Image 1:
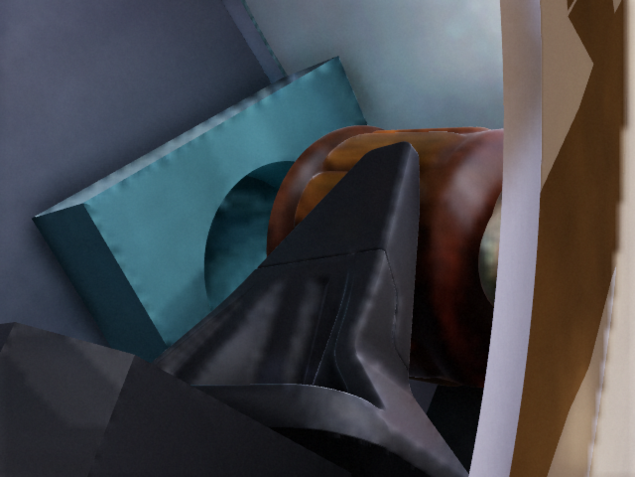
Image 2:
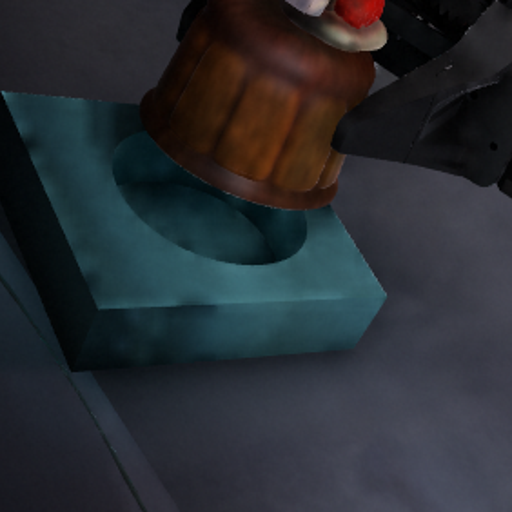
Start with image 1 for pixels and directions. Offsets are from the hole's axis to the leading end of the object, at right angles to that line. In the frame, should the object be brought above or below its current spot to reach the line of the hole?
Below
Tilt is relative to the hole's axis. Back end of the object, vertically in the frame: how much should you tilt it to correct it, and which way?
8°, up
